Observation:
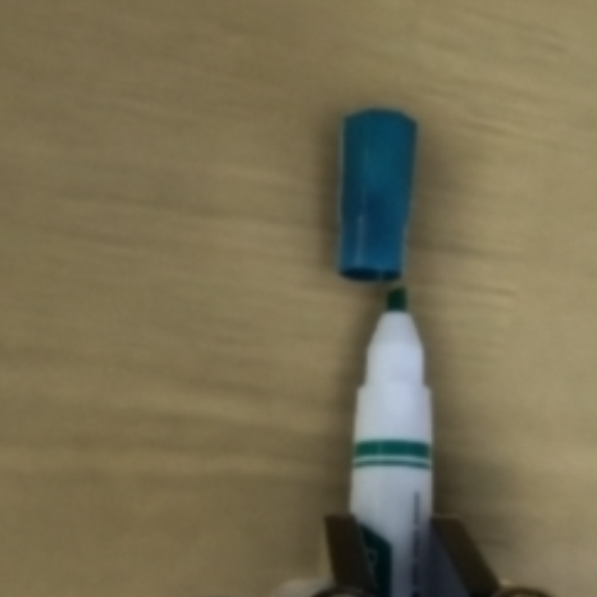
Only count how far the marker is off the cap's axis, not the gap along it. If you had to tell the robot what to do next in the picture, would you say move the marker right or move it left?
I'd say move it left.
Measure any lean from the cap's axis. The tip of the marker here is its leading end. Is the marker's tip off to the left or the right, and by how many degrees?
The left, 1.7°
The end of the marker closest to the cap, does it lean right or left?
It leans left.
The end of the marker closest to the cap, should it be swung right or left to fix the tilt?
It should be swung right.
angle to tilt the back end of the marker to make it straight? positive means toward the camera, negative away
-7.5°
